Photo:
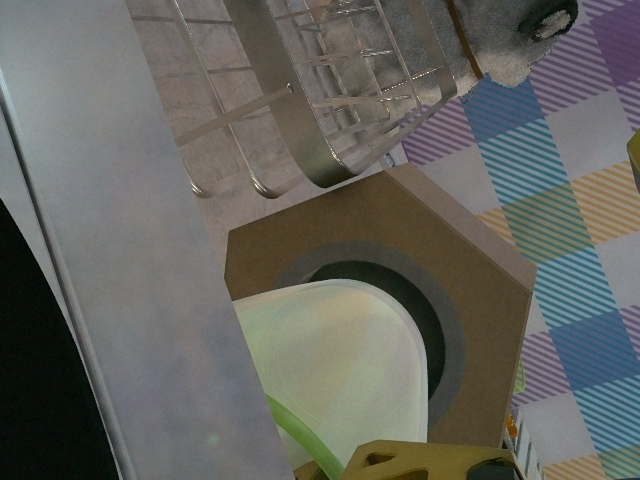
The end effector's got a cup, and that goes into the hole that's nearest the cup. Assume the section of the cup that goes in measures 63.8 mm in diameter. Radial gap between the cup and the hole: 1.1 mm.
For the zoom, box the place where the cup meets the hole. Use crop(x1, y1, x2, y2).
crop(150, 100, 530, 480)
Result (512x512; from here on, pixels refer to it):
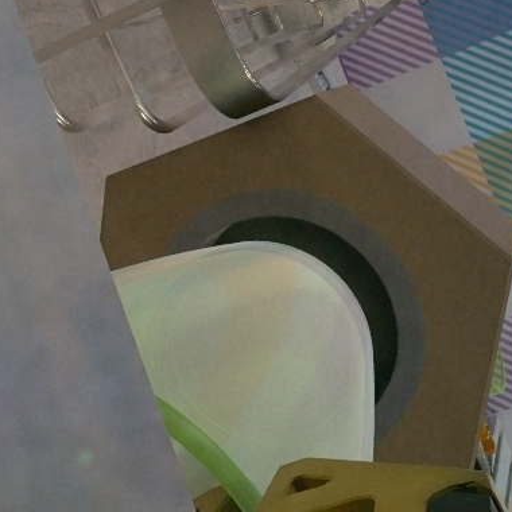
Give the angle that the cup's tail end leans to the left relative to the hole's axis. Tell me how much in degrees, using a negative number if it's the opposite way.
-3
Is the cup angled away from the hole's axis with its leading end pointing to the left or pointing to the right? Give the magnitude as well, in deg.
left, 3 degrees
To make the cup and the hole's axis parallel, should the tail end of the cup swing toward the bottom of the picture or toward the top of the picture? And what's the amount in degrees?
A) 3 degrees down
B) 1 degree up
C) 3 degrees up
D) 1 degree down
A
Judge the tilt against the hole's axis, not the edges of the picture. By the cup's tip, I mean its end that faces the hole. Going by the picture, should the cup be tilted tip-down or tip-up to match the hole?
tip-up
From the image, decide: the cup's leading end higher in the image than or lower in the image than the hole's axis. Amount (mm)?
higher, 0.5 mm
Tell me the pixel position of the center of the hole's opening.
(279,331)
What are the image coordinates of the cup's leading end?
(262,348)
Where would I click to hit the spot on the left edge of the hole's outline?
(171,319)
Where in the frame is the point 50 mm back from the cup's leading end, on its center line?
(207,415)
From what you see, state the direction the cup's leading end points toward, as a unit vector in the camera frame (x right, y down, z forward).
[0.27, -0.12, 0.96]
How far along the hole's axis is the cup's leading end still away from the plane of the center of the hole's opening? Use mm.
16.5 mm
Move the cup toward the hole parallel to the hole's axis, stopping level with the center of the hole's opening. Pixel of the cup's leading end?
(280,329)
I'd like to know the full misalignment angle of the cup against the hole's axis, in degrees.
4 degrees
